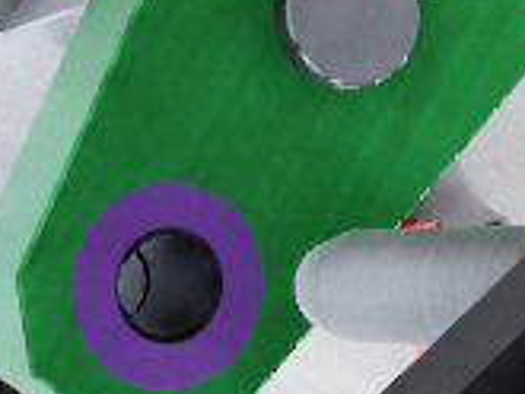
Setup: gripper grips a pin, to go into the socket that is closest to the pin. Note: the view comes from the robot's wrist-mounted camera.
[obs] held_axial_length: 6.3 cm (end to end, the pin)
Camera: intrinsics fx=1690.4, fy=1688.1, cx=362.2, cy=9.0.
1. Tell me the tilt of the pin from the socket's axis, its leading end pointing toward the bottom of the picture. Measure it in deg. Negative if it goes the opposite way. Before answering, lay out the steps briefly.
Leading end at (326, 285)
10 mm back along its center line: (411, 287)
If it were straight, that would be at (393, 287)
The difference has a component of 0.5 px toward the top of the picture
At about 14.92 px/mm, that's 0.5 / 14.92 = 0.0 mm
Its back end leans asin(0.0 / 10) = 0° that way
Final answer: 0
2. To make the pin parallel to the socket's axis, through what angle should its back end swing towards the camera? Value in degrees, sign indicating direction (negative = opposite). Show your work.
Leading end at (326, 285)
10 mm back along its center line: (411, 287)
If it were straight, that would be at (393, 287)
The difference has a component of 18.5 px further from the camera
At about 12.81 px/mm, that's 18.5 / 12.81 = 1.4 mm
Its back end leans asin(1.4 / 10) = 8° that way, so its leading end points nearer to the camera
Final answer: 8
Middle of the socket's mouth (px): (169, 285)
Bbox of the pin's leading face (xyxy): [288, 239, 362, 332]
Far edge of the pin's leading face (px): (362, 286)
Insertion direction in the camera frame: [-0.48, 0.13, 0.87]
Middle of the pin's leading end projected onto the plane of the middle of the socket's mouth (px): (175, 282)
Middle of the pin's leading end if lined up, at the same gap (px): (319, 289)
